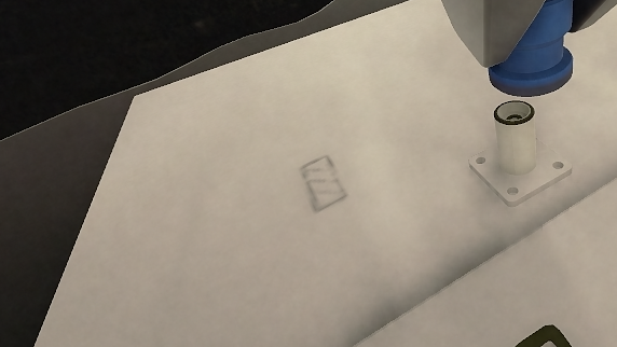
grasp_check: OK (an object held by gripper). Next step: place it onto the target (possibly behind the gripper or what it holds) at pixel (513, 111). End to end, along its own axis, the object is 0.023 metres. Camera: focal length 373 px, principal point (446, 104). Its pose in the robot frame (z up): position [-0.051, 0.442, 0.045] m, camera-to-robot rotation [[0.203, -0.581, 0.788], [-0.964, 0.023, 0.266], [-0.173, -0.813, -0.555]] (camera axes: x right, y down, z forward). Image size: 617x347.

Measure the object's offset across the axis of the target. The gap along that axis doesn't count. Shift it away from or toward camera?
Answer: Away

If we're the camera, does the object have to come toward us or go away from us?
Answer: away from us

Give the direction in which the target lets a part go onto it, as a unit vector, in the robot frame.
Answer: [0.00, 0.00, -1.00]

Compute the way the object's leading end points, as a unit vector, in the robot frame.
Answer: [0.01, 0.01, -1.00]

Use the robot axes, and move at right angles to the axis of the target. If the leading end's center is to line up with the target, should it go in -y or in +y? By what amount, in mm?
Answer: 4 mm +y

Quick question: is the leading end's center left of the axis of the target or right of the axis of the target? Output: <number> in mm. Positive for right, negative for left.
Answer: 4

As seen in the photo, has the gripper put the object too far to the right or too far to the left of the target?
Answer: It has put it too far to the right.

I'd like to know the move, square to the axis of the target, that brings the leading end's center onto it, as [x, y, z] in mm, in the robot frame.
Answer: [6.0, 4.2, 0.0]
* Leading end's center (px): (530, 75)
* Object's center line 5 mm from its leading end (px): (529, 50)
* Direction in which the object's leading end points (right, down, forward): [0.16, 0.81, 0.57]
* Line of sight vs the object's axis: 58.4°
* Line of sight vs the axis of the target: 53.8°
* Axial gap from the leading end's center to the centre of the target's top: 12 mm
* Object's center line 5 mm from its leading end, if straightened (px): (528, 50)
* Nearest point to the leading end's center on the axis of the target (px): (509, 60)
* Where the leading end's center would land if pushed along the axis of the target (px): (533, 128)
